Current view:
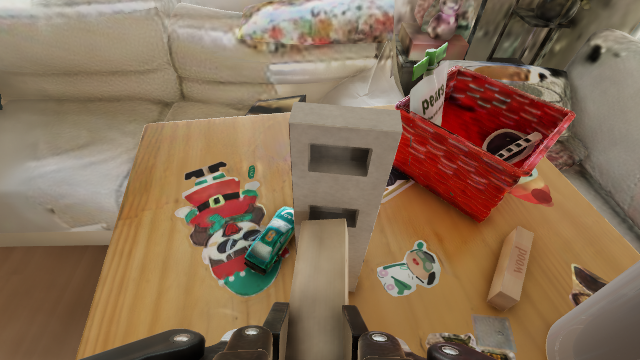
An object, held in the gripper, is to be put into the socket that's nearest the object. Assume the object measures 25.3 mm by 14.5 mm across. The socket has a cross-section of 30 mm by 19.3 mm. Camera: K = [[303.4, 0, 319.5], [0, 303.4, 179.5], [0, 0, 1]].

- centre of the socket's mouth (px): (332, 216)
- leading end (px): (325, 227)
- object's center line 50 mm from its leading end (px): (319, 310)
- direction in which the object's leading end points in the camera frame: [0.07, -0.63, 0.77]
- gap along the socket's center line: 0.0084 m
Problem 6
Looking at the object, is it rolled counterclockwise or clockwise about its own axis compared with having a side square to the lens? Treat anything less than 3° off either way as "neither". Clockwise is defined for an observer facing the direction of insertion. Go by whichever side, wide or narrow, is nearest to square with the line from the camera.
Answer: counterclockwise
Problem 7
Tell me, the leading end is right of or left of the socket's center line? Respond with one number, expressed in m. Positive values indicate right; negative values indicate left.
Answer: -0.0037
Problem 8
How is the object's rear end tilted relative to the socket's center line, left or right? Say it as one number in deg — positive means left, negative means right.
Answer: -1.2
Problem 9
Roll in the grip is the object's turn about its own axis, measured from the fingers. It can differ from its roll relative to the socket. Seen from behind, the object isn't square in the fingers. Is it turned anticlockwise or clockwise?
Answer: anticlockwise
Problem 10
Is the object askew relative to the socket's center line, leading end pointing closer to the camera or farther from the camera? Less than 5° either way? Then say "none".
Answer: farther
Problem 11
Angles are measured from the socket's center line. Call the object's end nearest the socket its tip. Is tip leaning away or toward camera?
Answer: away
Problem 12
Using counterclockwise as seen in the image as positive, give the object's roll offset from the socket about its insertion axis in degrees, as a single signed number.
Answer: 11.3
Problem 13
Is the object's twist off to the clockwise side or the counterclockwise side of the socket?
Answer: counterclockwise
